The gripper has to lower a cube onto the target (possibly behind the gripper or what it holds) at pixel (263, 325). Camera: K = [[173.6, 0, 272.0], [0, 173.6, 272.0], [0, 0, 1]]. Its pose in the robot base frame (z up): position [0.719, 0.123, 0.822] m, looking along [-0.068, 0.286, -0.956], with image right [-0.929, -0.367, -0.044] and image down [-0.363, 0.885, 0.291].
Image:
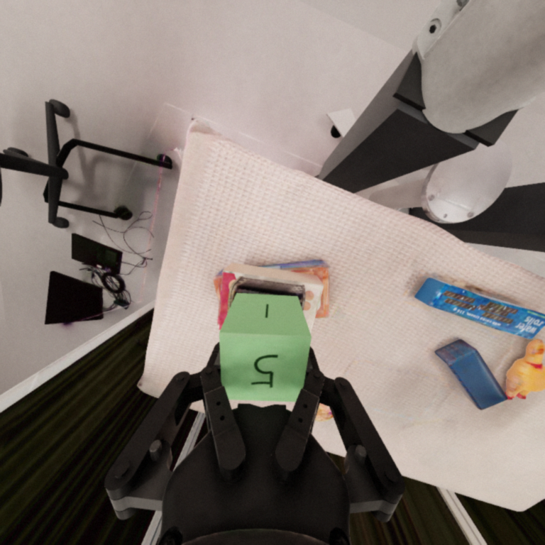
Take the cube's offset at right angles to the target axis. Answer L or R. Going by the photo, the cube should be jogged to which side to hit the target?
L
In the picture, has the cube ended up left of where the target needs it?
No
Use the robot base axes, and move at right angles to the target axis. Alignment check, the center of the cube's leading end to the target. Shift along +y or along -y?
+y
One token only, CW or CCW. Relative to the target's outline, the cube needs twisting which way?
CW
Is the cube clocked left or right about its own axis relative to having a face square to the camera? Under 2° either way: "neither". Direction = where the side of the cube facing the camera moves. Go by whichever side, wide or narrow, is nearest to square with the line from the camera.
neither
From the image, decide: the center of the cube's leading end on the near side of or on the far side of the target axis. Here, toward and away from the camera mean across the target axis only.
near side
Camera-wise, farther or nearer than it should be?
Nearer
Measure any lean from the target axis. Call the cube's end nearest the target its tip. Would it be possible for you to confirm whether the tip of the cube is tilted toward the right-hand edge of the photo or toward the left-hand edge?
It is tilted toward the left-hand edge.
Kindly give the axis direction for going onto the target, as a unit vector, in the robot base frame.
[0.00, 0.00, -1.00]
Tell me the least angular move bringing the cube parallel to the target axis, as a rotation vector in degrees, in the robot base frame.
[0, 3, 0]
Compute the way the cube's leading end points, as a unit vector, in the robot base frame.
[0.06, 0.00, -1.00]
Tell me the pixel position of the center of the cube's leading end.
(265, 320)
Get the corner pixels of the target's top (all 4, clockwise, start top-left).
(228, 291), (305, 301), (294, 356), (225, 346)
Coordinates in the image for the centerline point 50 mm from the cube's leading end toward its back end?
(264, 352)
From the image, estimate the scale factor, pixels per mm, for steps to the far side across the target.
0.7
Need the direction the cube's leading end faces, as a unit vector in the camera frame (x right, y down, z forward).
[-0.01, -0.31, 0.95]
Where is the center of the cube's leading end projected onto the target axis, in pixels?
(262, 326)
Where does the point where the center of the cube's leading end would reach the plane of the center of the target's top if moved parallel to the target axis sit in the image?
(266, 319)
